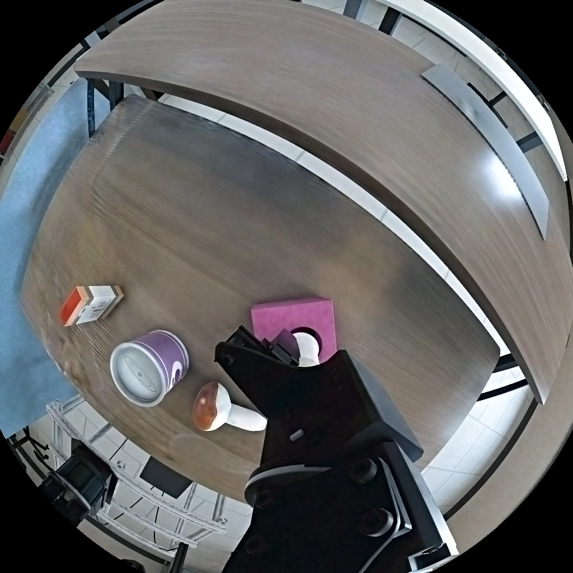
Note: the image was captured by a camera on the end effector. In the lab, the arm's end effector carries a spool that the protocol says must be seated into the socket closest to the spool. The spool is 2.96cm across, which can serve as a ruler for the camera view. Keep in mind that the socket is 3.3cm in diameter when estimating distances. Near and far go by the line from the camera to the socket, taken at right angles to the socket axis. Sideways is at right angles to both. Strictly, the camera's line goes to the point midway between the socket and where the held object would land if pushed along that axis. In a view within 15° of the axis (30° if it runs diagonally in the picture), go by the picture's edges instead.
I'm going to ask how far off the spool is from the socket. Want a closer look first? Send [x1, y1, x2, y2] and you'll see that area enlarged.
[250, 300, 350, 400]
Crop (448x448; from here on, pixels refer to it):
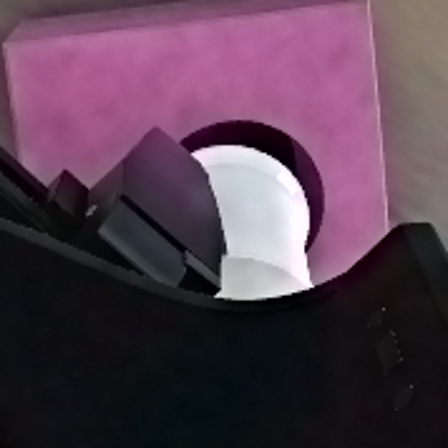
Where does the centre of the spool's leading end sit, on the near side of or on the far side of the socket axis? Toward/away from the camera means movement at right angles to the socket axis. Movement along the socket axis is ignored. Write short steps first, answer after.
Leading end at [227, 220], socket at [236, 207]
Gap along the axis ≈ 2.5 mm
Pushed straight in, it lands at [225, 216]
Its miss has a component of 4.4 px to the far side
Scale that way ≈ 5.08 px/mm
Offset = 4.4 / 5.08 = 0.9 mm
Answer: far side
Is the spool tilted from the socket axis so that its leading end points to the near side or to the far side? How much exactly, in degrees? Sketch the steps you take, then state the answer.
Leading end at [227, 220]
20 mm back along its center line: [227, 266]
If it were straight, that would be at [241, 255]
The difference has a component of 4.8 px to the far side
At about 5.63 px/mm, that's 4.8 / 5.63 = 0.9 mm
Its back end leans asin(0.9 / 20) = 3° that way, so its leading end points to the near side
Answer: near side, 3°
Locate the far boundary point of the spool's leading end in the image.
[257, 286]
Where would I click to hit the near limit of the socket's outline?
[201, 128]
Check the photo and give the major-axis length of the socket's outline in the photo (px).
179 px
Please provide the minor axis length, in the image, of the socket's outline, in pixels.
167 px
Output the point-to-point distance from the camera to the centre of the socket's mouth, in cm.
18.5 cm
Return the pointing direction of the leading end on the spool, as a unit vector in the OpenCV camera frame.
[0.06, -0.11, 0.99]
